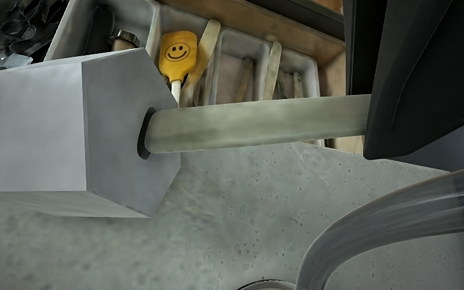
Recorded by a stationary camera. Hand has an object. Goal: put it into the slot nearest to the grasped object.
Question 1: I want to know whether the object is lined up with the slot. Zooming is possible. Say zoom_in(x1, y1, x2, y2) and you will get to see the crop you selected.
zoom_in(100, 10, 360, 270)
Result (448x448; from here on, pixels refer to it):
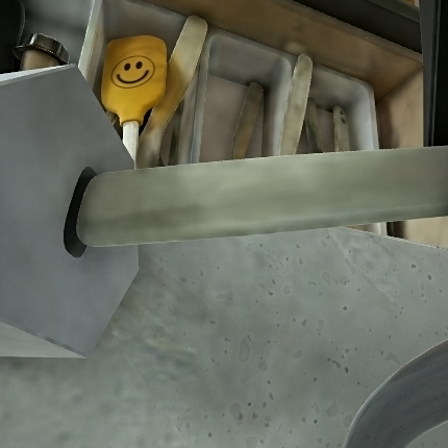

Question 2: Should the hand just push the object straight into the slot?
Yes. It's lined up and straight, so guide it straight in.
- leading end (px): [85, 209]
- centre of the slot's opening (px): [83, 210]
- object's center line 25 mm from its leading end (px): [197, 200]
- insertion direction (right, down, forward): [-0.98, 0.04, 0.18]
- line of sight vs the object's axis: 59 degrees

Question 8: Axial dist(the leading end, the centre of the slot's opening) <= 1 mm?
yes
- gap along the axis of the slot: 0 mm
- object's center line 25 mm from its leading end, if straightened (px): [197, 202]
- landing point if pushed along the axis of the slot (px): [84, 209]
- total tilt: 1 degree
